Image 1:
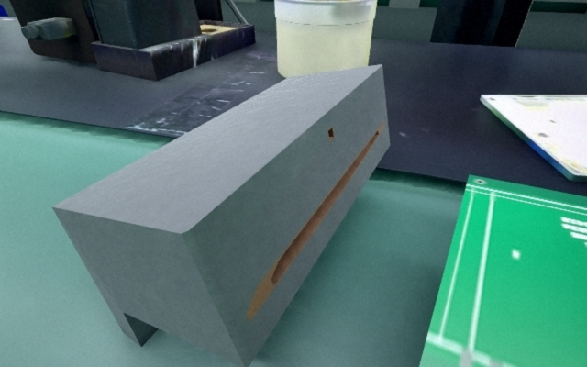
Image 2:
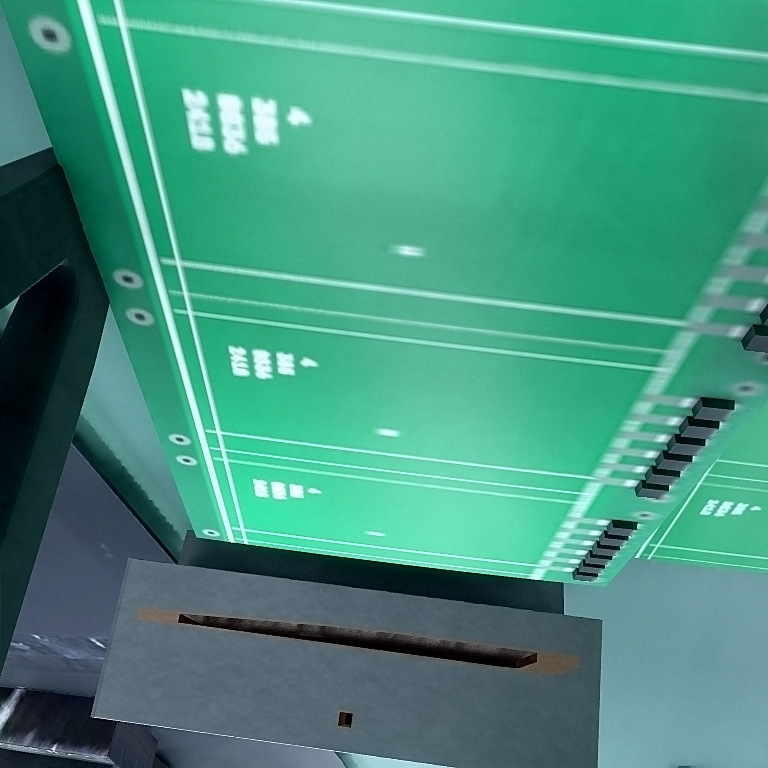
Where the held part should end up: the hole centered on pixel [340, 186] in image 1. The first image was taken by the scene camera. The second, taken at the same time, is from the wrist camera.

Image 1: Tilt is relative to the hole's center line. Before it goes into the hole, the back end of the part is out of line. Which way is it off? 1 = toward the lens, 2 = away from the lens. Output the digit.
2
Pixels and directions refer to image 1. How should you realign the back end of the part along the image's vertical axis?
Tilt it up
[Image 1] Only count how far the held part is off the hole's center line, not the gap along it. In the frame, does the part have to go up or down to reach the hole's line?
It has to go up in the frame.
